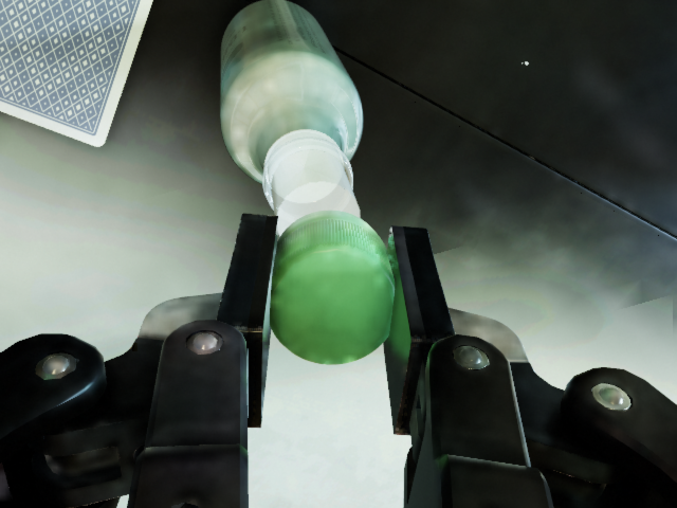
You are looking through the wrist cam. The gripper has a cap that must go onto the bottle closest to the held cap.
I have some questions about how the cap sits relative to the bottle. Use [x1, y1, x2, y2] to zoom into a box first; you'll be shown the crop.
[130, 110, 420, 400]
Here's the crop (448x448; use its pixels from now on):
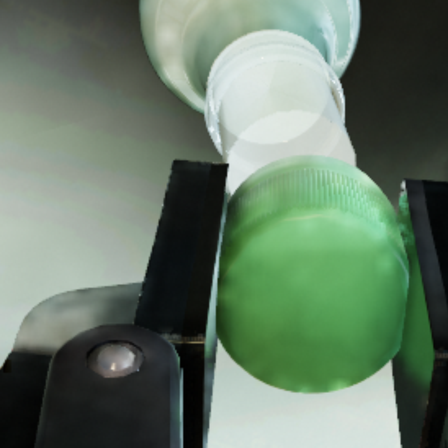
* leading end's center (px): (308, 239)
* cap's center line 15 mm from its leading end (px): (310, 281)
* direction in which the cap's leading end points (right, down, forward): [-0.04, -0.34, 0.94]
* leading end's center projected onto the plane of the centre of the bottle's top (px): (290, 169)
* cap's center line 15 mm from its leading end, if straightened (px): (324, 301)

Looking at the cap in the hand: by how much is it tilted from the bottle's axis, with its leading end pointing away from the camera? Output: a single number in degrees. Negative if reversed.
13

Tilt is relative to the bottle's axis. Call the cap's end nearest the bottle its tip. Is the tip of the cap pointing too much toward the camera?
No

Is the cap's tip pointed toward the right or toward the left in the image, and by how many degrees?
Toward the right, 4°

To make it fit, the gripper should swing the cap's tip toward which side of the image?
Left
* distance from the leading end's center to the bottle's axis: 0.000 m
